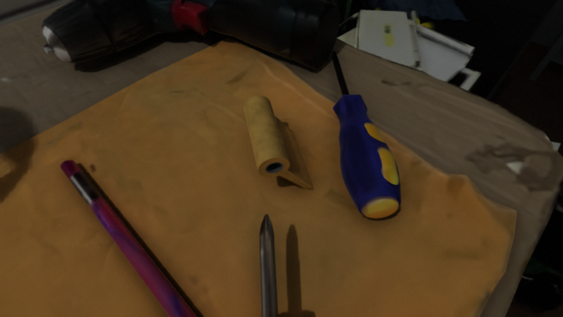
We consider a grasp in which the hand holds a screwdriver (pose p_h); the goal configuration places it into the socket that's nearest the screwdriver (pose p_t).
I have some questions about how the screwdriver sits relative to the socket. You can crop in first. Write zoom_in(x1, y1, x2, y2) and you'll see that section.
zoom_in(180, 120, 340, 280)
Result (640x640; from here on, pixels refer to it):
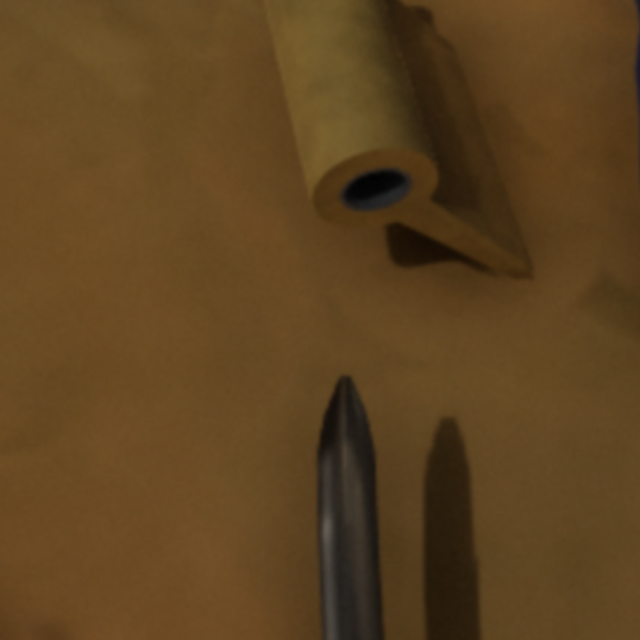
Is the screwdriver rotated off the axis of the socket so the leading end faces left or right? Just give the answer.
Right
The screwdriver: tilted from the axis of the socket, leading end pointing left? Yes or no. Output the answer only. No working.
No
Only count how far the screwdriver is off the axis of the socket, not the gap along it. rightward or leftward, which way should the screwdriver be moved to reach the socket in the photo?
rightward
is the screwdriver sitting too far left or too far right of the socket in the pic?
too far left
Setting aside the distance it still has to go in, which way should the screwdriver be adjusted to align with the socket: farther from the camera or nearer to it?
Farther
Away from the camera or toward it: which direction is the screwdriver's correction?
Away from the camera.
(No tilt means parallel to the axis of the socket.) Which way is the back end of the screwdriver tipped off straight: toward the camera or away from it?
The back end is tipped away from the camera.
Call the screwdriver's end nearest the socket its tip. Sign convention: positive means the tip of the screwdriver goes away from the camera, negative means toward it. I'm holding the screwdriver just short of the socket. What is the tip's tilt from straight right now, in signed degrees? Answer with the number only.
-7.1
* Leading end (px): x=345, y=376
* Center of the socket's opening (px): x=375, y=189
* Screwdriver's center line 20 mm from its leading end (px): x=348, y=580
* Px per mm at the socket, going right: 8.4
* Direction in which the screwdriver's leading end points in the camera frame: [-0.04, -0.86, 0.51]
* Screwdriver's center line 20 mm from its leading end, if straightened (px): x=388, y=566
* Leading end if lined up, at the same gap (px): x=428, y=379
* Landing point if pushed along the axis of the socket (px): x=300, y=180
